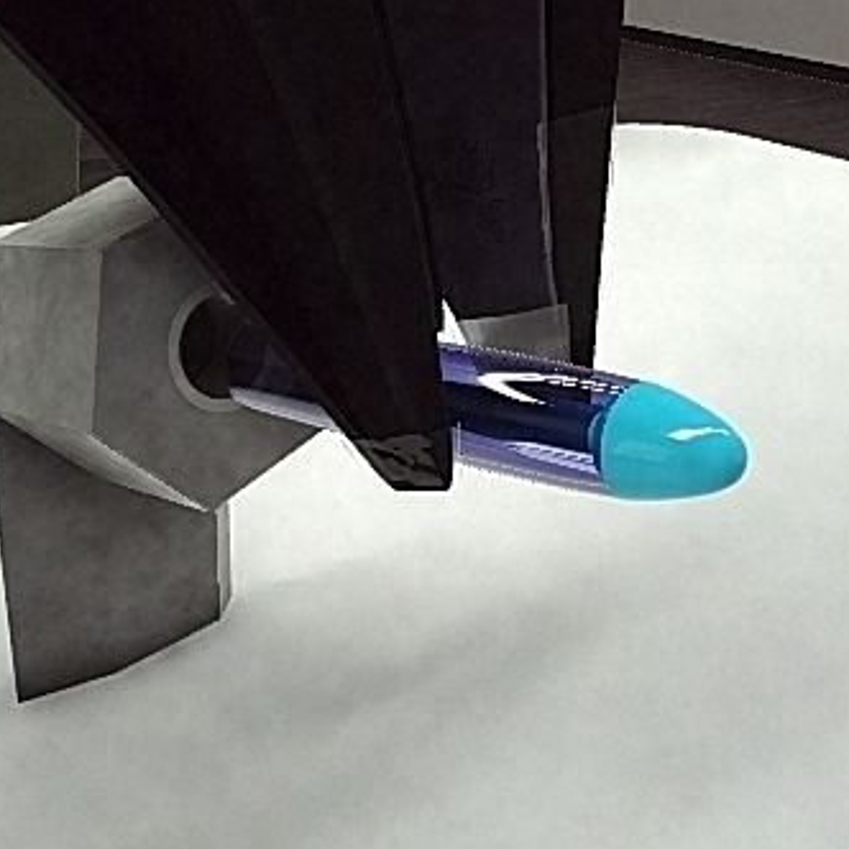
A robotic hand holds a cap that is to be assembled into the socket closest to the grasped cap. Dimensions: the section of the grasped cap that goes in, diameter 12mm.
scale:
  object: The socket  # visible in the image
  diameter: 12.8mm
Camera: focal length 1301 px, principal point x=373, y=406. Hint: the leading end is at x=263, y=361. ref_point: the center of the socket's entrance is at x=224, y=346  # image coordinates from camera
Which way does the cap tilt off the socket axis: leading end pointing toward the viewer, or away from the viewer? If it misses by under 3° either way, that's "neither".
neither

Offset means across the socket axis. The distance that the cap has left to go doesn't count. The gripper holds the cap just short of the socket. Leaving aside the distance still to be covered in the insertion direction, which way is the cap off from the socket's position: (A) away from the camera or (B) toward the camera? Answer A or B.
A

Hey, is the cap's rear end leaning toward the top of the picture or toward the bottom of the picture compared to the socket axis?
Down

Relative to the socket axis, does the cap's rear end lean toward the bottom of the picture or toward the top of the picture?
Down
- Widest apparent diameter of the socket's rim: 106 px
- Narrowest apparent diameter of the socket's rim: 87 px
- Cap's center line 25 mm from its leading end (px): x=401, y=391
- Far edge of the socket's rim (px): x=266, y=352
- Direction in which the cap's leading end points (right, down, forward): [-0.65, -0.15, 0.75]
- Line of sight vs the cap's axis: 36°
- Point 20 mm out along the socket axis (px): x=331, y=362
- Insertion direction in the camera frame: [-0.67, -0.12, 0.73]
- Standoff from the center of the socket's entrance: 3.3 mm
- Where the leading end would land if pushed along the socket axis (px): x=247, y=359
